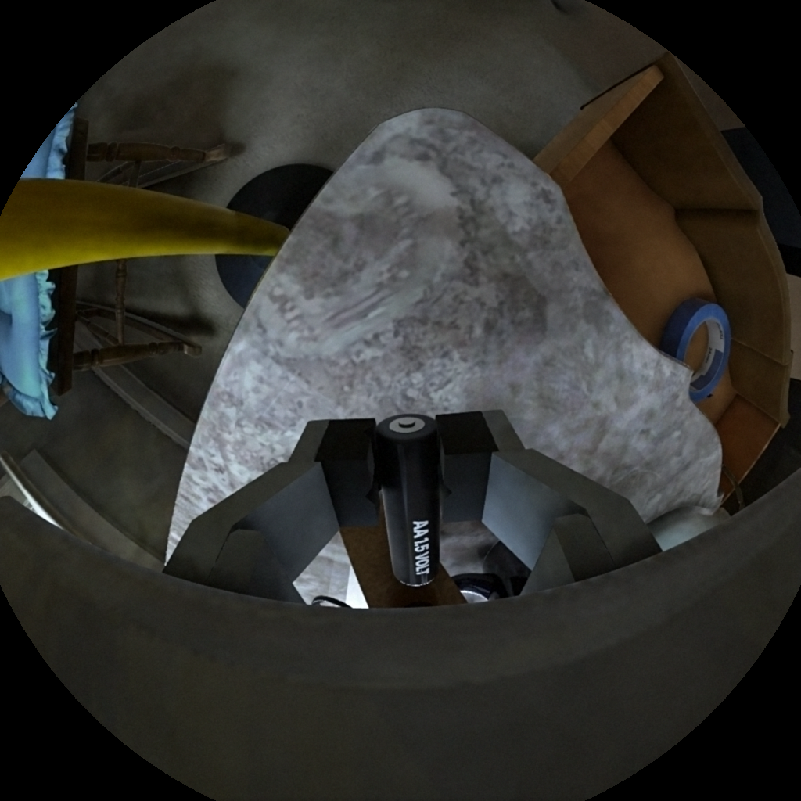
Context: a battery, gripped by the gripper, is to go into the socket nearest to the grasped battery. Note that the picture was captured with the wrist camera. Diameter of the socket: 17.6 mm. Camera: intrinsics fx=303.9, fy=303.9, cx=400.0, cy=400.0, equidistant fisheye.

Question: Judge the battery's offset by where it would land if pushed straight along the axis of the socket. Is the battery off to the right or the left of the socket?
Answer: It's off to the right.

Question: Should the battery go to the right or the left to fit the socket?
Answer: It should go to the left.

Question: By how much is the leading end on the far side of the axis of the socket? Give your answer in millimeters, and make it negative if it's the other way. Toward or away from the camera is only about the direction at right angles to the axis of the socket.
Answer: 4

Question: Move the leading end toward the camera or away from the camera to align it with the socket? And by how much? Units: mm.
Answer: Toward, 4 mm

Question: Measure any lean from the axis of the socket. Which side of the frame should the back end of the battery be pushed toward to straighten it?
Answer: Left

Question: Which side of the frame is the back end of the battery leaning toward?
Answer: Right

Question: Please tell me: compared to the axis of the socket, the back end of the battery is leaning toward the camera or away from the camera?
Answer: Away

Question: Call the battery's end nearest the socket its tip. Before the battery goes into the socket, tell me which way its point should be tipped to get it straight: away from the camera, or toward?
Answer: Away
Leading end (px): [416, 568]
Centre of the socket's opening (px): [411, 597]
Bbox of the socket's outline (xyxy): [384, 575, 439, 621]
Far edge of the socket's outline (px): [406, 575]
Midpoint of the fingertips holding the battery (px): [407, 438]
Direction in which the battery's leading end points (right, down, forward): [0.07, 0.93, 0.35]

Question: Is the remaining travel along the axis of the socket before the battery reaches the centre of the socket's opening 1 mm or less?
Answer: No
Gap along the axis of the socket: 10 mm
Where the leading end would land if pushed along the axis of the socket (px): [419, 583]
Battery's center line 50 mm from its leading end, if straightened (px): [387, 435]
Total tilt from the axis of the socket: 7°
